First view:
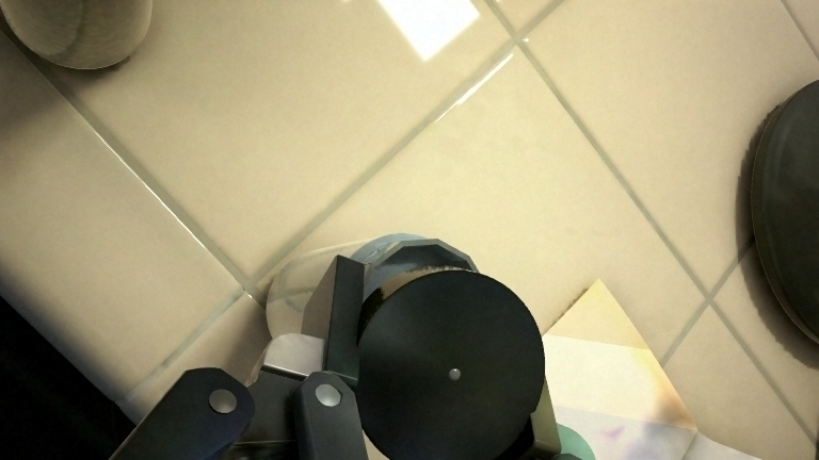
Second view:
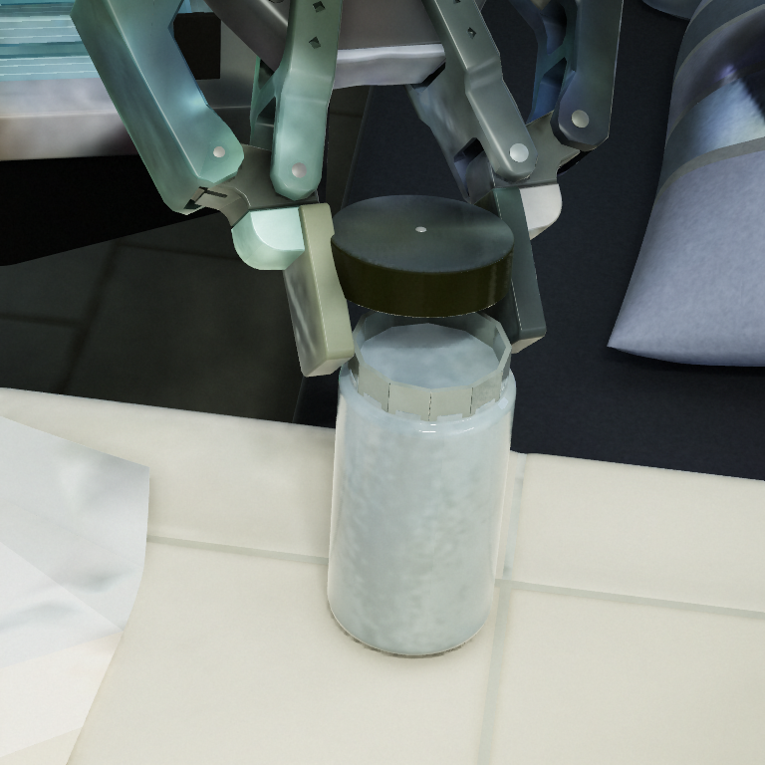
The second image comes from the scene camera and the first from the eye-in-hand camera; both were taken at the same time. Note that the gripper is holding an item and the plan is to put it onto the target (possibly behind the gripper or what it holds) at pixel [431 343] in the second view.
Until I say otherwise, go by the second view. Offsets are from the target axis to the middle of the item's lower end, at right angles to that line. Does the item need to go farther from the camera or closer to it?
Closer to the camera, by 10 mm.
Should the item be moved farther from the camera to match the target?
No
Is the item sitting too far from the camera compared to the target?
Yes
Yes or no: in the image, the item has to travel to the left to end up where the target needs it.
No
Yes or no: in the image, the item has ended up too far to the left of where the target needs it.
Yes
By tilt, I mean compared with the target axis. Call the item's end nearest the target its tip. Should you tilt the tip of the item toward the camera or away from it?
away
